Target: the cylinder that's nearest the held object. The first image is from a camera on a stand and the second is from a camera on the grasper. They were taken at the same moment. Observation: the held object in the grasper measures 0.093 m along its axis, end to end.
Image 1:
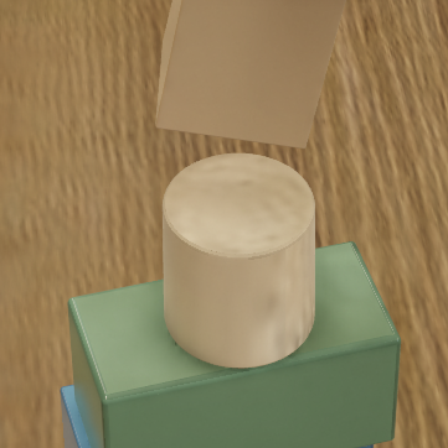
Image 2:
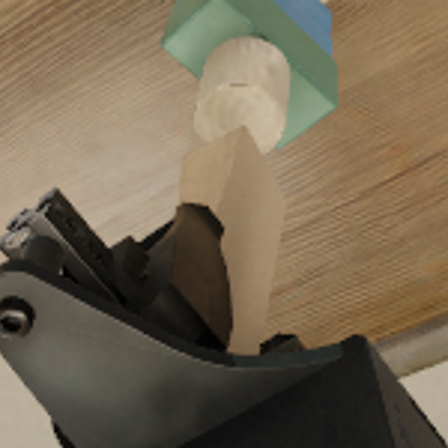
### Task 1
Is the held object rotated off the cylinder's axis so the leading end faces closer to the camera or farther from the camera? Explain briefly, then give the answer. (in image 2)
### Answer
If it were straight, the held object would be seen about 38° from end-on
It's seen about 25° from end-on
Its rear end leans 38 - 25 = 13° closer to the camera, so its leading end points farther from the camera
Final answer: Farther
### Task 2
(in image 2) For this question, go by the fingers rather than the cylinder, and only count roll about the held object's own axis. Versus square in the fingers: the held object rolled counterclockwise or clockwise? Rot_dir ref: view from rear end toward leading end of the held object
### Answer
Clockwise
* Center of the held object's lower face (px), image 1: (232, 101)
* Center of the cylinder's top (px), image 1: (238, 201)
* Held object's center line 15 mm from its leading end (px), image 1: (246, 46)
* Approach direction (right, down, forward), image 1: [0.02, 0.71, 0.71]
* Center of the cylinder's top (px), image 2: (239, 123)
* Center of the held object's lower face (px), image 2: (237, 176)
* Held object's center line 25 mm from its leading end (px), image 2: (233, 216)
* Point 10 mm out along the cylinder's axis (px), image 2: (236, 142)
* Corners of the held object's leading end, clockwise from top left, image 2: (187, 150), (245, 123), (287, 202), (231, 226)
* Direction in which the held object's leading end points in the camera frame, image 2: [0.02, -0.43, 0.90]
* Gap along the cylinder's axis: 26.8 mm
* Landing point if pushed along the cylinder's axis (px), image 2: (245, 124)
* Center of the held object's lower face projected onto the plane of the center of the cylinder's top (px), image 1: (232, 208)
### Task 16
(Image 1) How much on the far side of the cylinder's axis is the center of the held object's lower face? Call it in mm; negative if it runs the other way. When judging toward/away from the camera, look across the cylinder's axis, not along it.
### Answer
-1.8
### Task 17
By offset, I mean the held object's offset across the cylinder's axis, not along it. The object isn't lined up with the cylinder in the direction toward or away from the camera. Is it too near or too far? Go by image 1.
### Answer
Too near
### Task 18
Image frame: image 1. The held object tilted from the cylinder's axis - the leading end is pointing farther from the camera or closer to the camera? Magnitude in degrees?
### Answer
8 deg farther
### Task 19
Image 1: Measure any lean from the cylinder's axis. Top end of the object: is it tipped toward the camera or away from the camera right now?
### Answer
toward
